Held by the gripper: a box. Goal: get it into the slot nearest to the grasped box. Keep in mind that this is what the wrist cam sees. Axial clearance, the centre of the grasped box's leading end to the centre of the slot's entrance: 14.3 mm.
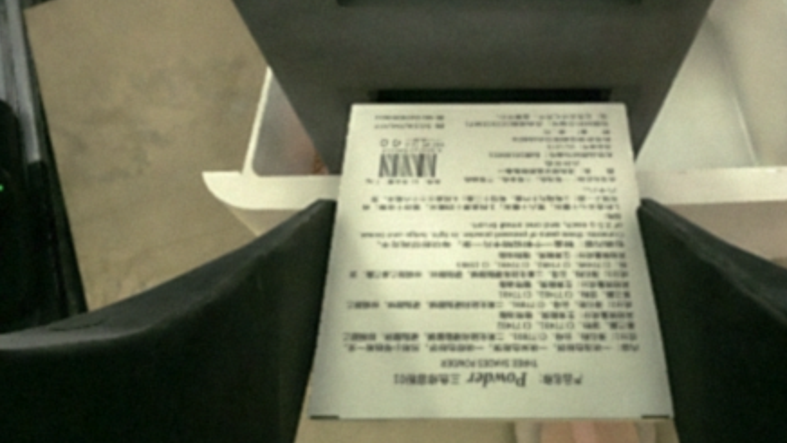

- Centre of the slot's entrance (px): (489, 102)
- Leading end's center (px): (488, 116)
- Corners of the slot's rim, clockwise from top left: (366, 89), (612, 88), (603, 114), (375, 115)
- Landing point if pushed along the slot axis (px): (488, 76)
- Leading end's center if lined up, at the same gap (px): (489, 140)
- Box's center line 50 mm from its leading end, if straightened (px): (488, 291)
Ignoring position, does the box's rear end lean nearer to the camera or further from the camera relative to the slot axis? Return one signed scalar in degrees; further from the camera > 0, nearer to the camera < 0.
1.1
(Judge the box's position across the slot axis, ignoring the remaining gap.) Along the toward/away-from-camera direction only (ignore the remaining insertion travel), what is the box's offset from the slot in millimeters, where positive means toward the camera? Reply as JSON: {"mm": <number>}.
{"mm": 15}
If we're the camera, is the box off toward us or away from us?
toward us
